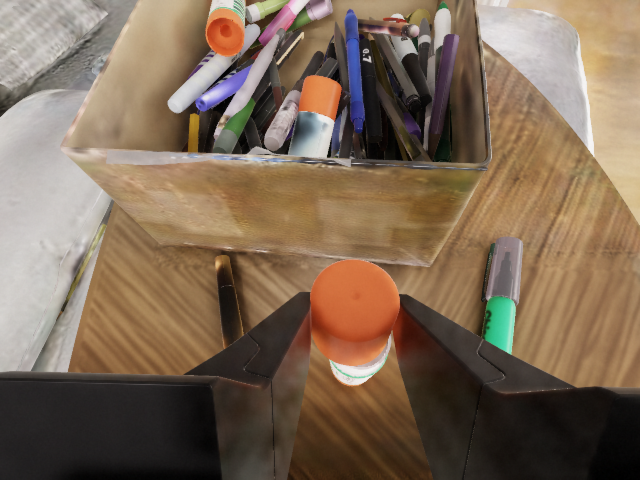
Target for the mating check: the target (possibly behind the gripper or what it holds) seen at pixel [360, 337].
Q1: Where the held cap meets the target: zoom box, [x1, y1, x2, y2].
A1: [260, 280, 400, 420]
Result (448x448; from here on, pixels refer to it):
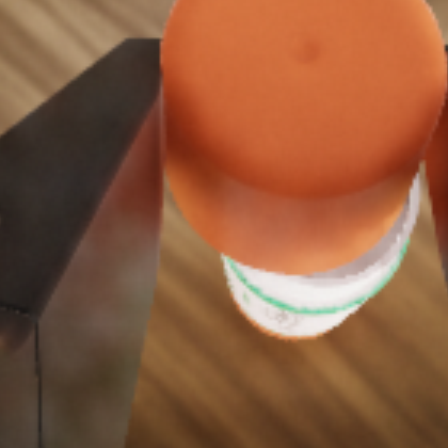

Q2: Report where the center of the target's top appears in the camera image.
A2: (320, 182)

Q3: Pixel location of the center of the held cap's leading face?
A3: (287, 149)

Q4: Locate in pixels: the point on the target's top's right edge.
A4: (420, 181)

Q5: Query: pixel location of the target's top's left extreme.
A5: (220, 183)

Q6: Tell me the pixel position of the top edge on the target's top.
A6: (315, 84)

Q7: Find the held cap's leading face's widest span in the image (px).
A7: 250

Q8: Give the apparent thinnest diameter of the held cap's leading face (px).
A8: 234

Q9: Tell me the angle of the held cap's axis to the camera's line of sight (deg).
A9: 22.1

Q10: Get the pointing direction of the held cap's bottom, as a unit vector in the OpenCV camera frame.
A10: [0.01, 0.58, 0.81]

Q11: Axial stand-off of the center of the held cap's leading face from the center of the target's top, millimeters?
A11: Hard to tell when looking along the axis: roughly 9 to 23 mm. A look from the side would settle it.

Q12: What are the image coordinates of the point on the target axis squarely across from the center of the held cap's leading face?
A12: (328, 158)

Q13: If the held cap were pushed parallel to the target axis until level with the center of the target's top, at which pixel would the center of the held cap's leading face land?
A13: (284, 174)

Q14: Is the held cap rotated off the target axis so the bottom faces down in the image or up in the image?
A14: Down

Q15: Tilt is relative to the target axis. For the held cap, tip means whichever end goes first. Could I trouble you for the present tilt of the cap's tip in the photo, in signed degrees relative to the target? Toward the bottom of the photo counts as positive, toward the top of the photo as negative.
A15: +10.6°

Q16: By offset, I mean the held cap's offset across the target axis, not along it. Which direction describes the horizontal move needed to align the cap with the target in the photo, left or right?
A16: Right

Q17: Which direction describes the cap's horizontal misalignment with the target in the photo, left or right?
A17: Left

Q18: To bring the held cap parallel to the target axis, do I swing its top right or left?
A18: Left

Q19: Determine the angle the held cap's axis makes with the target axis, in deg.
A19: 10.8
